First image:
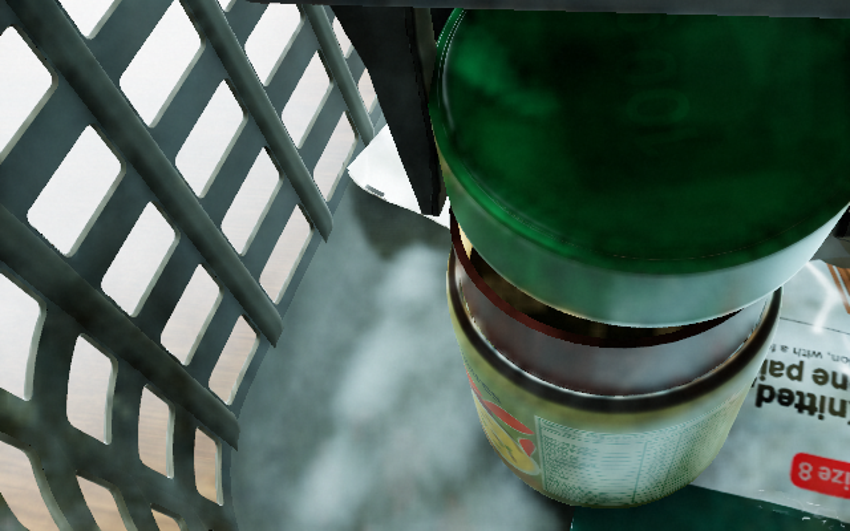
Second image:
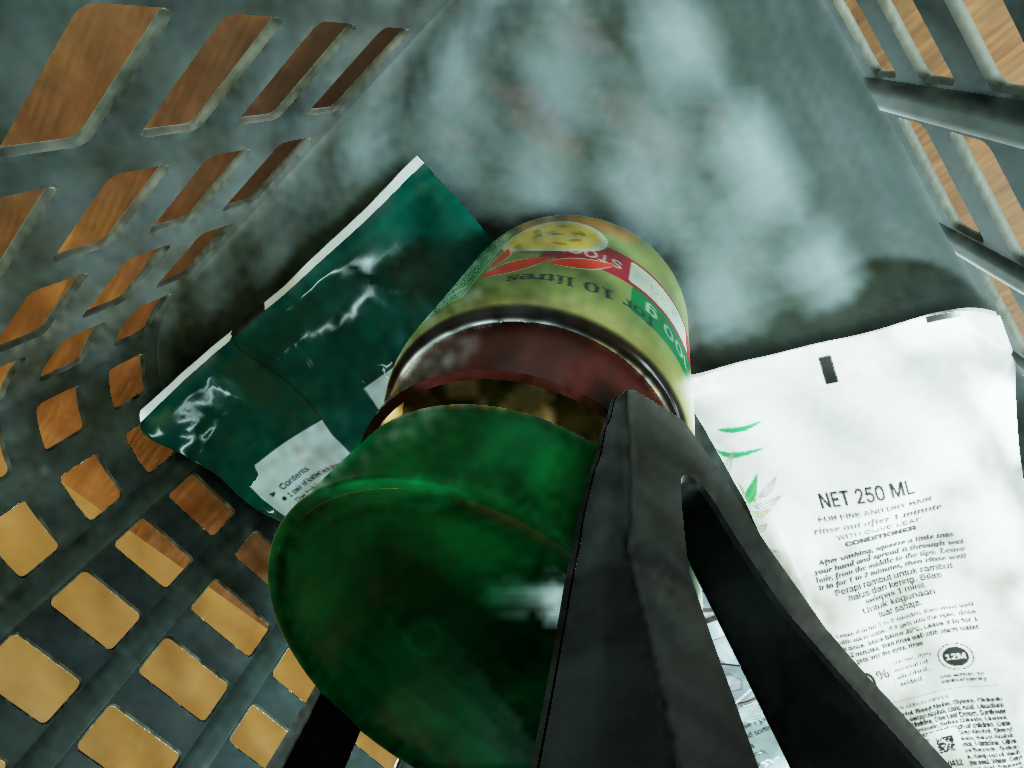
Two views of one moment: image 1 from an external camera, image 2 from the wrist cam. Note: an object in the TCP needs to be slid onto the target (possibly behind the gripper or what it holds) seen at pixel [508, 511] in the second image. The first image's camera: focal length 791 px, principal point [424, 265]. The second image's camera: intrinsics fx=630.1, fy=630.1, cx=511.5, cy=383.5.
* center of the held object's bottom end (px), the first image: [634, 148]
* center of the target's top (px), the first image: [612, 201]
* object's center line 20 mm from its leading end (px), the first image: [649, 71]
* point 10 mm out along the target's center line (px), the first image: [615, 164]
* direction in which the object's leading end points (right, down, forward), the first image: [0.13, 0.44, 0.89]
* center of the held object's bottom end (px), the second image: [504, 571]
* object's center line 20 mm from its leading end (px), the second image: [456, 665]
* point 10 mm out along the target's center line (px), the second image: [494, 551]
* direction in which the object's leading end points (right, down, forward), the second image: [0.34, -0.45, 0.83]
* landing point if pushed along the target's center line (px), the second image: [515, 534]
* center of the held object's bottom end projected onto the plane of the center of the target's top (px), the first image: [631, 182]

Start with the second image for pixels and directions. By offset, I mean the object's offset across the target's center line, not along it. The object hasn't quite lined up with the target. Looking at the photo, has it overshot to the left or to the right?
It has overshot to the right.

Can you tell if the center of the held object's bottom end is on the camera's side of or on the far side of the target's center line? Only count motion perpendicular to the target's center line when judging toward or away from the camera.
far side

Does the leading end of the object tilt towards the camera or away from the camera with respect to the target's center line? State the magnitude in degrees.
away, 1.3°

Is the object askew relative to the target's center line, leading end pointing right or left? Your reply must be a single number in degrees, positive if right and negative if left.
7.7
